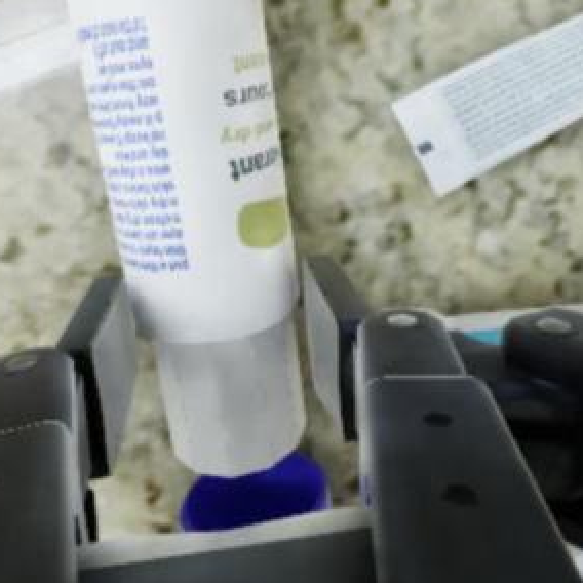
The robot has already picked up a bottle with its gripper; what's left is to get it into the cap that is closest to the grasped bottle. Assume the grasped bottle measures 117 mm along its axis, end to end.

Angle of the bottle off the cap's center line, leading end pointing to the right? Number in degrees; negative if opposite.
-1.0

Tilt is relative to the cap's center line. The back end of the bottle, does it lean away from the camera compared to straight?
No

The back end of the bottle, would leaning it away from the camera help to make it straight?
Yes

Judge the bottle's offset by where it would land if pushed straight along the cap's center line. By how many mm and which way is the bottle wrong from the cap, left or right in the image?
0.8 mm left

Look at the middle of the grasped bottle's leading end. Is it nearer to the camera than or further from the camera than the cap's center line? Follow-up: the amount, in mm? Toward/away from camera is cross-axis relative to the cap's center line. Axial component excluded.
0.5 mm nearer

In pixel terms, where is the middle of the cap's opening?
(254, 492)

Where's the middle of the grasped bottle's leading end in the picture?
(238, 428)

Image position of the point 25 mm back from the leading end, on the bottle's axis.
(223, 336)

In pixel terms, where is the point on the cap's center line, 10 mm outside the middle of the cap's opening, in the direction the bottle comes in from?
(247, 454)

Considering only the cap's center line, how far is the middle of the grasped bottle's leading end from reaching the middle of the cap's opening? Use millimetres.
17.4 mm

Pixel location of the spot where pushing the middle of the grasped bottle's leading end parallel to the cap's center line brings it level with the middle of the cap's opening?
(251, 494)

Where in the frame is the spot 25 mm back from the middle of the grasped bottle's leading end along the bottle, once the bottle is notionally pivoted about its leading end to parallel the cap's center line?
(220, 329)
